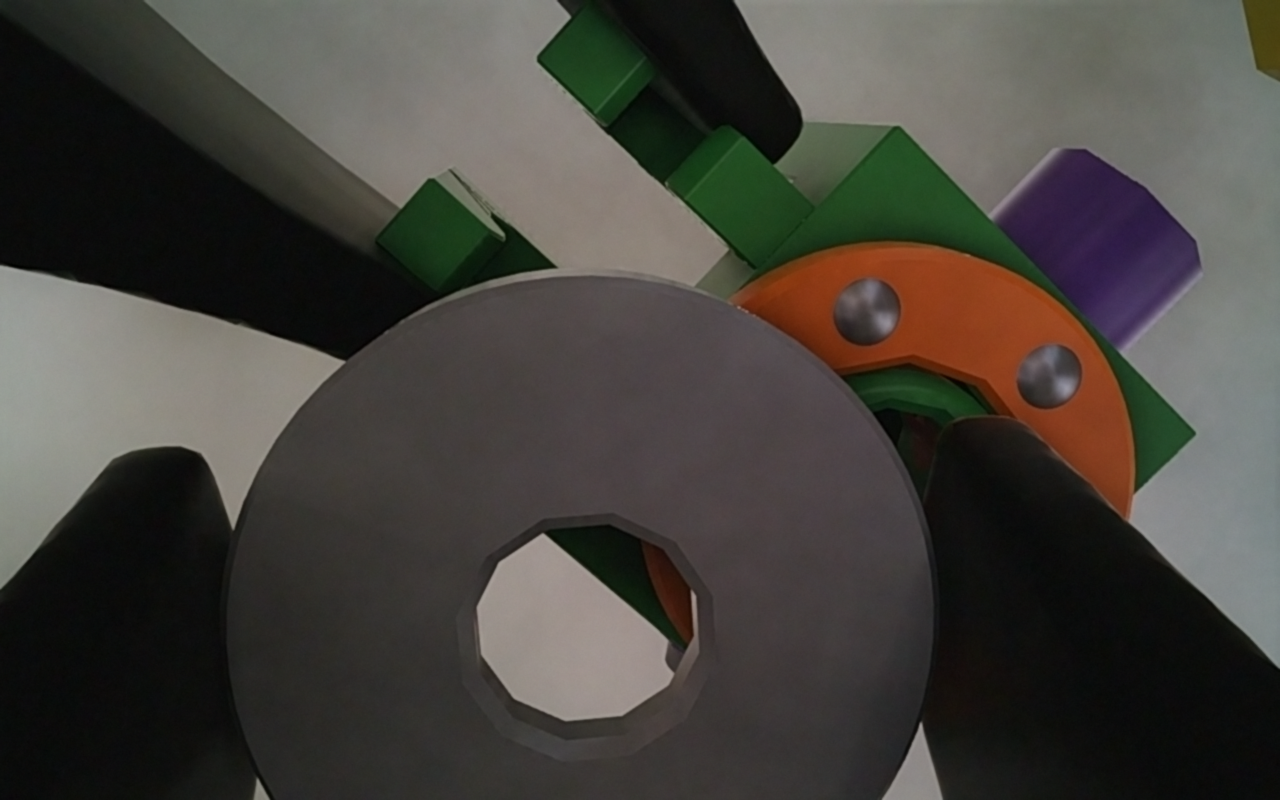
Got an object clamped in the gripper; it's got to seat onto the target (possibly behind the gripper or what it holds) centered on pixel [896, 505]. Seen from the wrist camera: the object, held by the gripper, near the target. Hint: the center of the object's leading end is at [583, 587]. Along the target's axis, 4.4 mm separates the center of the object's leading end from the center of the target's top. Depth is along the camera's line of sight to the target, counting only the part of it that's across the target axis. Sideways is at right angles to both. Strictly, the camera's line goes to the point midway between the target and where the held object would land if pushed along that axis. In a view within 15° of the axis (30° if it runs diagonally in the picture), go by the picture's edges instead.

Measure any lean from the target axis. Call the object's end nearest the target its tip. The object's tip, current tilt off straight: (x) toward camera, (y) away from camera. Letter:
y
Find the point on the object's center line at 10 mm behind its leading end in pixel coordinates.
[587, 636]
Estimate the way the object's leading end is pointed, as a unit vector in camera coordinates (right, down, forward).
[-0.07, -0.16, 0.98]
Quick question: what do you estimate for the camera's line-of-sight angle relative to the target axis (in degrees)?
25
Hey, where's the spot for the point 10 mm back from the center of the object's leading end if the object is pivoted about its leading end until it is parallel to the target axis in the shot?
[588, 647]
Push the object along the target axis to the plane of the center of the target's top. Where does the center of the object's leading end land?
[582, 565]
